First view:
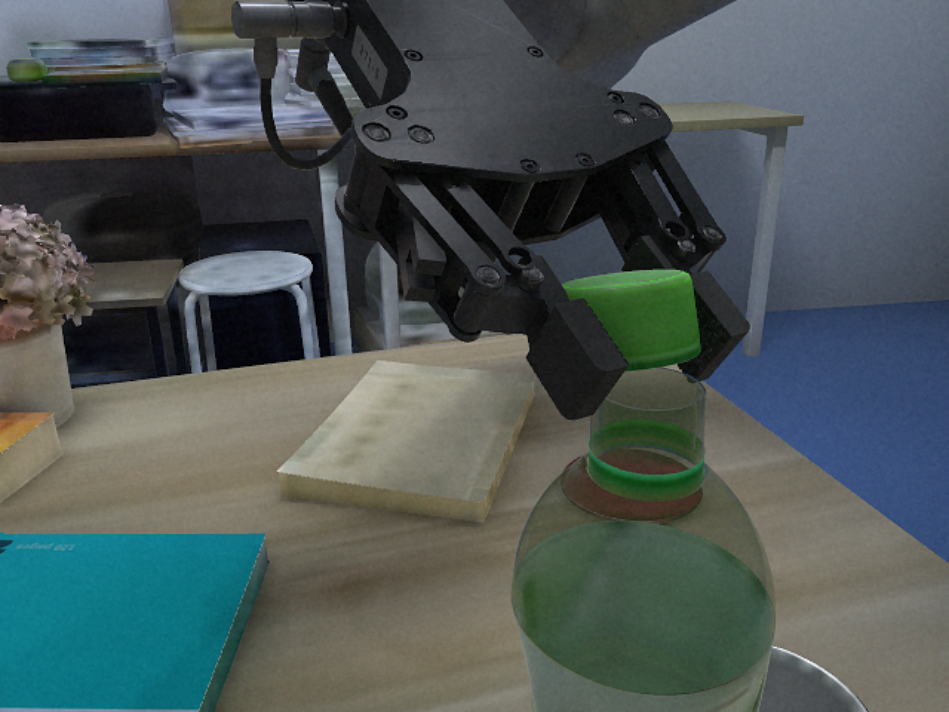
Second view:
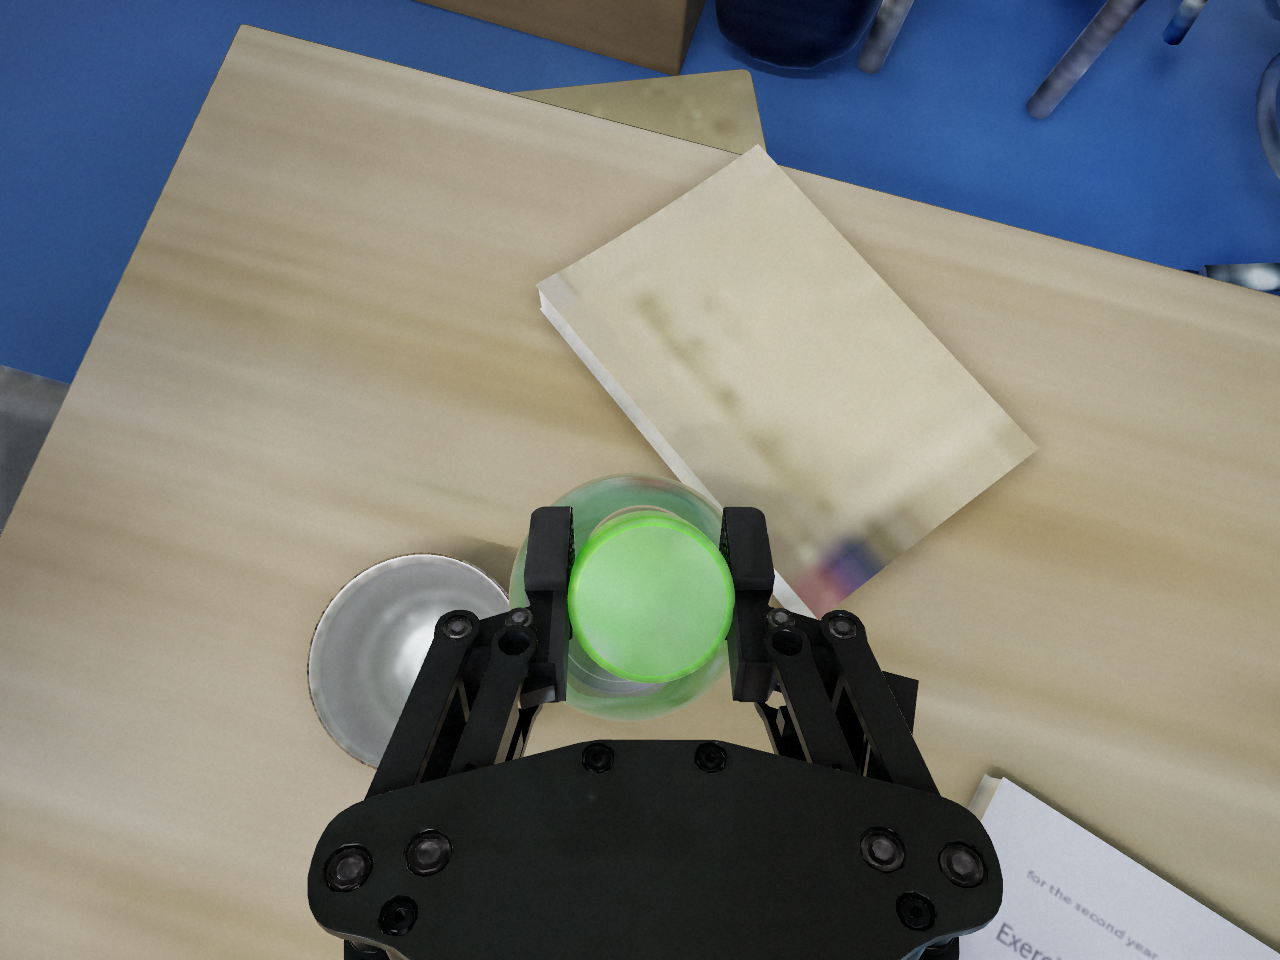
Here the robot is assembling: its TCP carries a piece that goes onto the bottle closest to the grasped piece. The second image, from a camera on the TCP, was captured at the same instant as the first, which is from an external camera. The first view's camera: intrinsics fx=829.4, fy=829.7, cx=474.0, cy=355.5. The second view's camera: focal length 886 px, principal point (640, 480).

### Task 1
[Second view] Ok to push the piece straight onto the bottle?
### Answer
No. Swing the piece's rear end 14° toward the top of the picture, pivoting on its leading end. Move the piece 5 mm toward the top of the picture. Then push it straight on.
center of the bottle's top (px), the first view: (648, 387)
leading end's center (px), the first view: (631, 357)
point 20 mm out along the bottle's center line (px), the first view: (654, 302)
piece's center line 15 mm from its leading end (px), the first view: (625, 290)
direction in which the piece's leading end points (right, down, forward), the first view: [0.12, 0.98, 0.18]
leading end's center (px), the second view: (647, 587)
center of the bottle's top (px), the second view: (643, 564)
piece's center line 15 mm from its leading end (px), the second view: (649, 597)
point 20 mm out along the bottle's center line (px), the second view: (647, 547)
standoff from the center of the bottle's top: 6 mm
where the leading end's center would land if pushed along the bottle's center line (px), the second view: (646, 591)
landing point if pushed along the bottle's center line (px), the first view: (630, 380)
